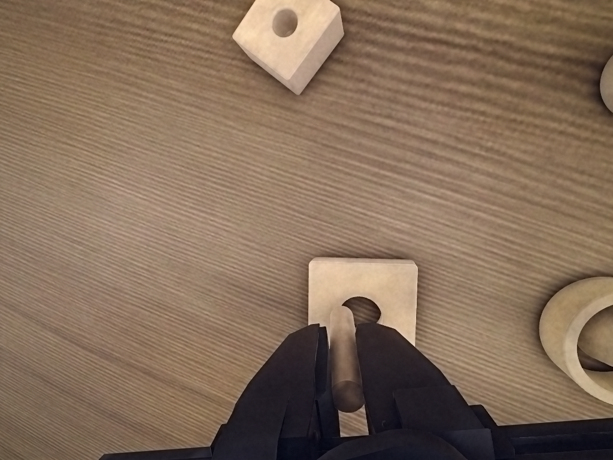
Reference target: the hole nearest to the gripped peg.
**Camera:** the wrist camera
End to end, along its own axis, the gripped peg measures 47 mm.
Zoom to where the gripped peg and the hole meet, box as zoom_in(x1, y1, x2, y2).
zoom_in(270, 260, 400, 390)
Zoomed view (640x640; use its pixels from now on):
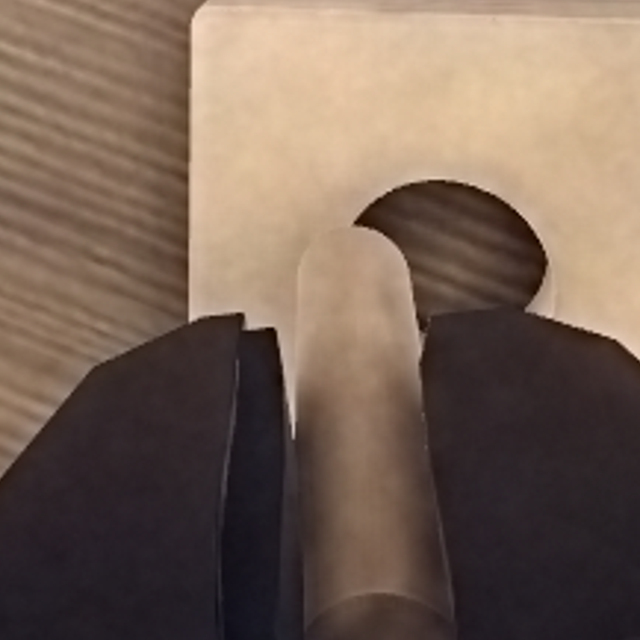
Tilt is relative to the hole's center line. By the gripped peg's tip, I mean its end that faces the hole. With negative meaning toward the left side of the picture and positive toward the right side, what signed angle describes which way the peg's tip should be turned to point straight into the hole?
+7.8°
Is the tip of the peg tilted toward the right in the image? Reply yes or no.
no
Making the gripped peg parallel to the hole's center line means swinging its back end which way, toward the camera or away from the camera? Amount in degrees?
toward, 1.0 degrees
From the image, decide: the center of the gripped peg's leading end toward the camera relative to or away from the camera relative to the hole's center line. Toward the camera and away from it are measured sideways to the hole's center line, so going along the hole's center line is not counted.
toward
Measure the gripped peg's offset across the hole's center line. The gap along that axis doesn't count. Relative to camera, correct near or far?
Far
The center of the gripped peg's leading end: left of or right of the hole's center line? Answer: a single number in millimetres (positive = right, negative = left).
-7.2
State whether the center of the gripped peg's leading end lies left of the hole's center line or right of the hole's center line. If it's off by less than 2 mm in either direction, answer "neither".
left
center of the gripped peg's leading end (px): [352, 275]
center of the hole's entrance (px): [442, 286]
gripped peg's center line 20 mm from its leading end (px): [362, 402]
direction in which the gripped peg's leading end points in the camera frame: [0.09, -0.14, 0.99]
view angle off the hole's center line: 22.2 degrees
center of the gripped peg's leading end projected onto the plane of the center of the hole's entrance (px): [357, 256]
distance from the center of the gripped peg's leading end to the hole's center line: 7.3 mm
